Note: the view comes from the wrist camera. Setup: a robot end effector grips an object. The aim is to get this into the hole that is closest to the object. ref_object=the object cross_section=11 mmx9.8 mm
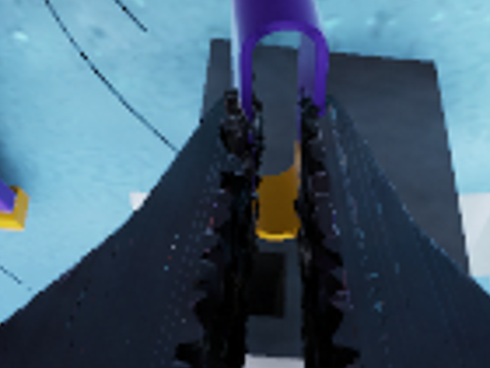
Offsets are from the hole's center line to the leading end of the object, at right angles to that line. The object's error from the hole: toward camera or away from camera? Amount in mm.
Away from camera, 3 mm.
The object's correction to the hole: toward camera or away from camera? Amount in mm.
Toward camera, 3 mm.
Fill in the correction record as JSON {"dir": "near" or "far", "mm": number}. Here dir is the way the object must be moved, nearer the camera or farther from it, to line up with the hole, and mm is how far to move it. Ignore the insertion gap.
{"dir": "near", "mm": 3}
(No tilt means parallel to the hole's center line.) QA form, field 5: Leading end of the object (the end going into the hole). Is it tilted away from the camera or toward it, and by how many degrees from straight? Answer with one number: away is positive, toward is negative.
-3.0°
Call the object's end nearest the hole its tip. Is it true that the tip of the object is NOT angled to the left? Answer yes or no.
yes
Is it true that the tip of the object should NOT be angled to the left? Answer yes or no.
no
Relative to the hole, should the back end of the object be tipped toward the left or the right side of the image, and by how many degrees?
Toward the right side, 7.4 degrees
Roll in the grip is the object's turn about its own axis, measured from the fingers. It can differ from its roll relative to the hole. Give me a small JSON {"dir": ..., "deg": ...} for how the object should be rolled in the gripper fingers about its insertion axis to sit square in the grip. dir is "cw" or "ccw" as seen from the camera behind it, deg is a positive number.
{"dir": "cw", "deg": 9.1}
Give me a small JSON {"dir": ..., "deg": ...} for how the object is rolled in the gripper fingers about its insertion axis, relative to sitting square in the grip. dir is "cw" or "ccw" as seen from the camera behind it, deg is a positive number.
{"dir": "ccw", "deg": 9.1}
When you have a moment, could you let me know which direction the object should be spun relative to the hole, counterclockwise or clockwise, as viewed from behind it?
Clockwise
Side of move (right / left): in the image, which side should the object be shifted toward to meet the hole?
Left
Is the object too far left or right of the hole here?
right
